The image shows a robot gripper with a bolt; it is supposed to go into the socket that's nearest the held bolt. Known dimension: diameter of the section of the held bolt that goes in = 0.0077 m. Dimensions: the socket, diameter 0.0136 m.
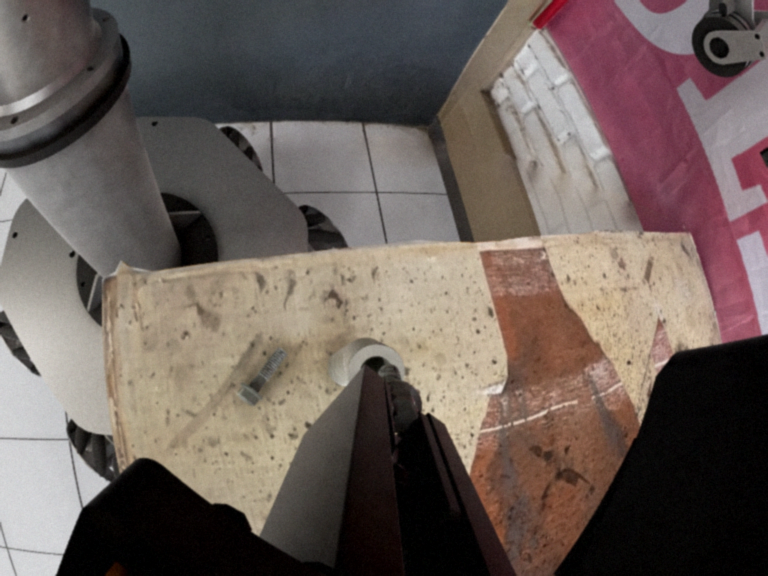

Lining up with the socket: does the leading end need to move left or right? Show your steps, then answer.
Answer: Leading end at (388, 374), socket at (376, 372)
Gap along the axis ≈ 17.1 mm
Pushed straight in, it lands at (381, 367)
Its miss has a component of 5.2 px right
Scale that way ≈ 2.45 px/mm
Offset = 5.2 / 2.45 = 2.1 mm
Answer: left
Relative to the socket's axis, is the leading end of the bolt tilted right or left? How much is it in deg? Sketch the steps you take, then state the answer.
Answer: Leading end at (388, 374)
20 mm back along its center line: (392, 393)
If it were straight, that would be at (399, 384)
The difference has a component of 7.1 px left
At about 3.19 px/mm, that's 7.1 / 3.19 = 2.2 mm
Its rear end leans asin(2.2 / 20) = 6° that way, so its leading end points right
Answer: 6 degrees right
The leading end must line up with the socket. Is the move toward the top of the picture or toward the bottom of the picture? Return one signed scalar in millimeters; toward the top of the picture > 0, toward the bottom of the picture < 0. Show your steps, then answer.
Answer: Leading end at (388, 374), socket at (376, 372)
Gap along the axis ≈ 17.1 mm
Pushed straight in, it lands at (381, 367)
Its miss has a component of 4.9 px toward the top of the picture
Scale that way ≈ 2.43 px/mm
Offset = 4.9 / 2.43 = 2.0 mm
Answer: -2.0
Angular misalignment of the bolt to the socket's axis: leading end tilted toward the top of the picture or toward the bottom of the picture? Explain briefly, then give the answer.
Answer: Leading end at (388, 374)
20 mm back along its center line: (392, 393)
If it were straight, that would be at (399, 384)
The difference has a component of 9.0 px toward the bottom of the picture
At about 3.15 px/mm, that's 9.0 / 3.15 = 2.9 mm
Its rear end leans asin(2.9 / 20) = 8° that way, so its leading end points toward the top of the picture
Answer: up
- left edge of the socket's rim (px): (359, 373)
